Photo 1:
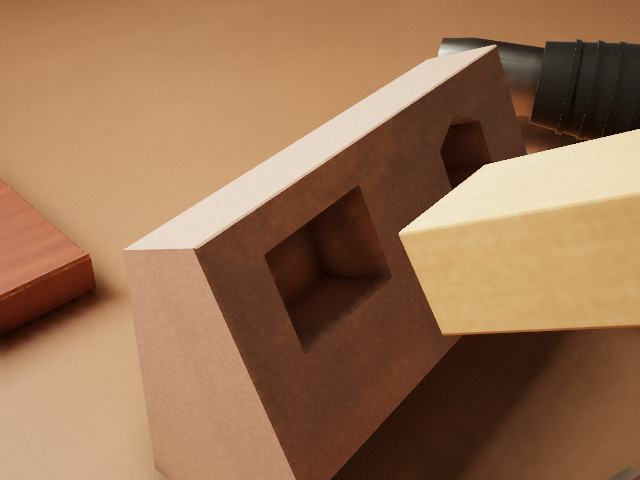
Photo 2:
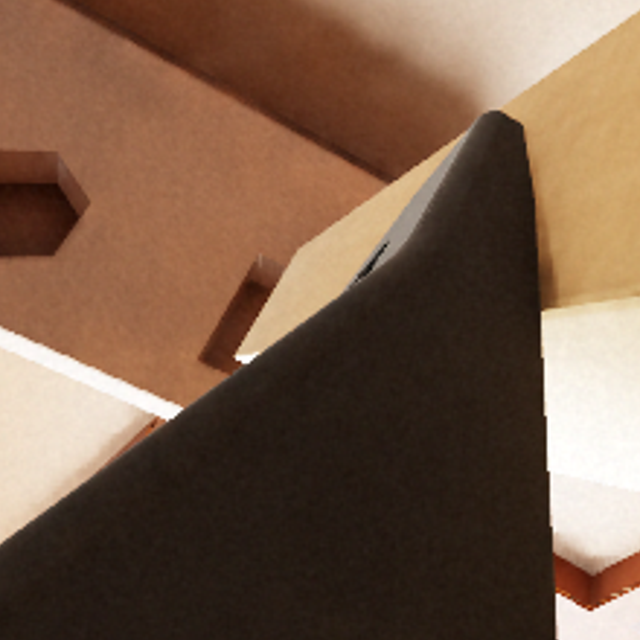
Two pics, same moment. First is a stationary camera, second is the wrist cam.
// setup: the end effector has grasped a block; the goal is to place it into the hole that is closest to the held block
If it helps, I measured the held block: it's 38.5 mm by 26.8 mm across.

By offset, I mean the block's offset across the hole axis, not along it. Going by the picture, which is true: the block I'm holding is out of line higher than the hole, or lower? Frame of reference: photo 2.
lower
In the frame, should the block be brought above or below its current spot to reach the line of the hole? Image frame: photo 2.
Above
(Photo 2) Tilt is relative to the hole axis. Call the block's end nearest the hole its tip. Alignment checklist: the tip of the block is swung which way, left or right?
right
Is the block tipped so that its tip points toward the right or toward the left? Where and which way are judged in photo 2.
Its tip points toward the right.
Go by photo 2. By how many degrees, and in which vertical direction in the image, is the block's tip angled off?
7° up
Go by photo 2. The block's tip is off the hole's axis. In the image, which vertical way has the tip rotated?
Up
